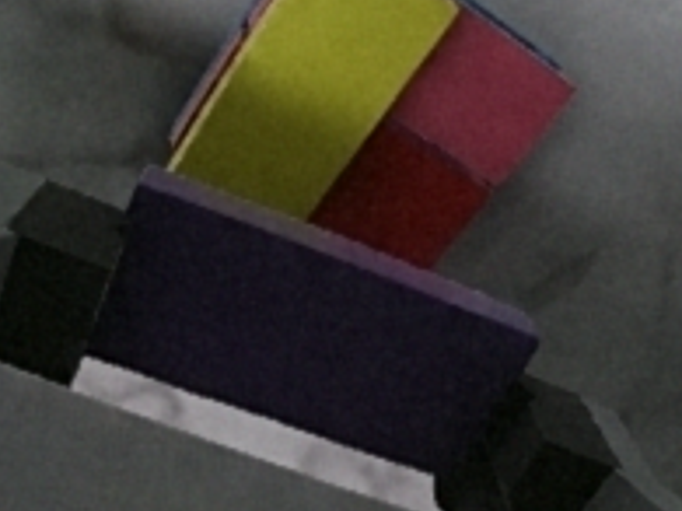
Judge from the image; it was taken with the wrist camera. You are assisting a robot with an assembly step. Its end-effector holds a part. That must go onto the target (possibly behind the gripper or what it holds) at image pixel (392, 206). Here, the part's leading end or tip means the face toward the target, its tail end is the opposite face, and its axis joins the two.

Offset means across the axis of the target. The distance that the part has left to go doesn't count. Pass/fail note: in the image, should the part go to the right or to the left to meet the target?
To the right
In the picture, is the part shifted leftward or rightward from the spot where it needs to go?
It's shifted leftward.
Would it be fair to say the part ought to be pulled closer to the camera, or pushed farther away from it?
pushed
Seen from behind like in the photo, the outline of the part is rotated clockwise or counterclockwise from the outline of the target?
counterclockwise
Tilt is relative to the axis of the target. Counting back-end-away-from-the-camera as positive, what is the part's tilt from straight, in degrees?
-7.2 degrees
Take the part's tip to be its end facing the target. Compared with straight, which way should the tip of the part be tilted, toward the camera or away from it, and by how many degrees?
Toward the camera, 7.2°
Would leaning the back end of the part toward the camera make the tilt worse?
Yes
